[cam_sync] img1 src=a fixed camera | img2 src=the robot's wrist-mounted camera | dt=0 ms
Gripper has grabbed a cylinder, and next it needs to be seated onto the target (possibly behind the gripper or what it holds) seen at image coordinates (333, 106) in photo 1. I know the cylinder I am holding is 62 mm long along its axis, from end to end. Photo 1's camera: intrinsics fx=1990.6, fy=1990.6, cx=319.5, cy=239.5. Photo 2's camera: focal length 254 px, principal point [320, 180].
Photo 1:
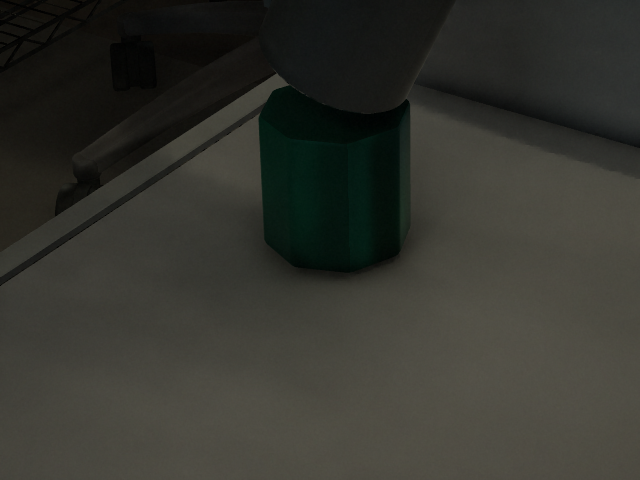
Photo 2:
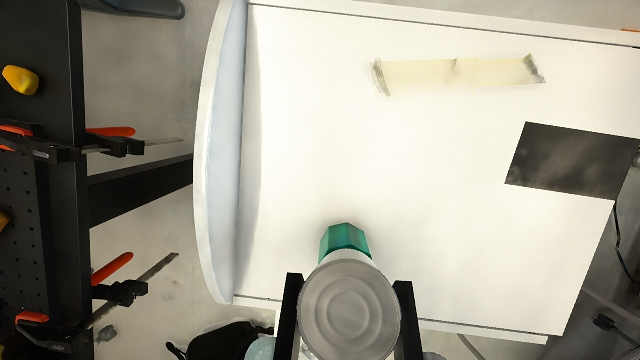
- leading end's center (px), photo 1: [333, 63]
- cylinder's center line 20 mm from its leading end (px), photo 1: [361, 3]
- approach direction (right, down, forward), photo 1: [0.03, 0.86, 0.52]
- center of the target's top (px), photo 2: [346, 271]
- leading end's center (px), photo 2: [347, 282]
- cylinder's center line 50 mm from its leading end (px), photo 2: [347, 305]
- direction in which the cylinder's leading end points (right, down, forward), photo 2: [0.10, 0.19, 0.98]
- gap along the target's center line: 13.0 mm
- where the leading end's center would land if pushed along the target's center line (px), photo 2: [346, 271]
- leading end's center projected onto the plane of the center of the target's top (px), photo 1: [334, 106]
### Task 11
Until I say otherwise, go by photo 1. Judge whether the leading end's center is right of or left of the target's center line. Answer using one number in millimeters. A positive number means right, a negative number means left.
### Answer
0.1
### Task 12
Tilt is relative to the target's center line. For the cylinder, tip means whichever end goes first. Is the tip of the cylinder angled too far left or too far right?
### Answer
Too far left
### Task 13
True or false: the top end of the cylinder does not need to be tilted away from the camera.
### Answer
False
